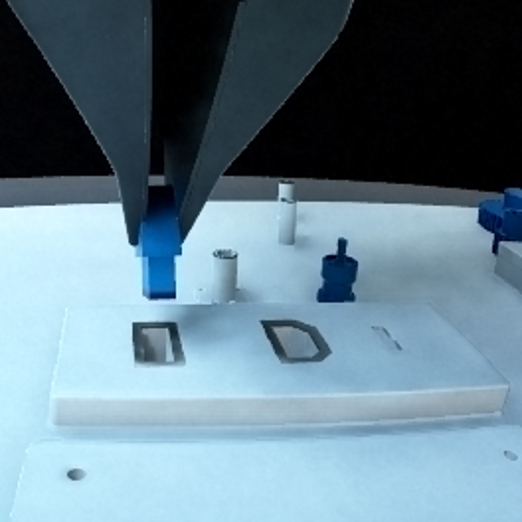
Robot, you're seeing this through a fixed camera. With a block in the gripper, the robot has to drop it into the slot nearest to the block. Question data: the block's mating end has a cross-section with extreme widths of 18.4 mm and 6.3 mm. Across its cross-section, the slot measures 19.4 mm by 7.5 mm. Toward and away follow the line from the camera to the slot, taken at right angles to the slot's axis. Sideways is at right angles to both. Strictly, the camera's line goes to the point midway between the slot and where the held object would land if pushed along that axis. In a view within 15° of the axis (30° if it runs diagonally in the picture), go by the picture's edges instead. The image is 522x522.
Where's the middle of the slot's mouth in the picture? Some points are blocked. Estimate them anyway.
(157, 342)
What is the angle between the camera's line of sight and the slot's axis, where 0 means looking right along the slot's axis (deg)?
63°
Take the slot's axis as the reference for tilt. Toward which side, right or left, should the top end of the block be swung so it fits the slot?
right
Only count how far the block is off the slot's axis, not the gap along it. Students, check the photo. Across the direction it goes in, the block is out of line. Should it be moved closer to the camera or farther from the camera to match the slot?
Closer
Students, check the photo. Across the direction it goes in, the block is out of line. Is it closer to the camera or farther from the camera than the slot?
Farther
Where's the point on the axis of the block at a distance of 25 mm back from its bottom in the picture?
(154, 194)
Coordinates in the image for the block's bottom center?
(158, 297)
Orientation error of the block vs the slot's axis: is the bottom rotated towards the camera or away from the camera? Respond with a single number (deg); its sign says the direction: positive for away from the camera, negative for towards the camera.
-19
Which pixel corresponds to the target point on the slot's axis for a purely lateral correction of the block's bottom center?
(158, 300)
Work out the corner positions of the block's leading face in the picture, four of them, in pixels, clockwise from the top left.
(142, 295), (165, 294), (176, 299), (149, 299)
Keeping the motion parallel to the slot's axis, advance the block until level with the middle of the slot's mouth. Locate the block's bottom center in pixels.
(157, 338)
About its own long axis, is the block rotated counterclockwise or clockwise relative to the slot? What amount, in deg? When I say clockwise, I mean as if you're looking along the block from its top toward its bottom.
counterclockwise, 3°
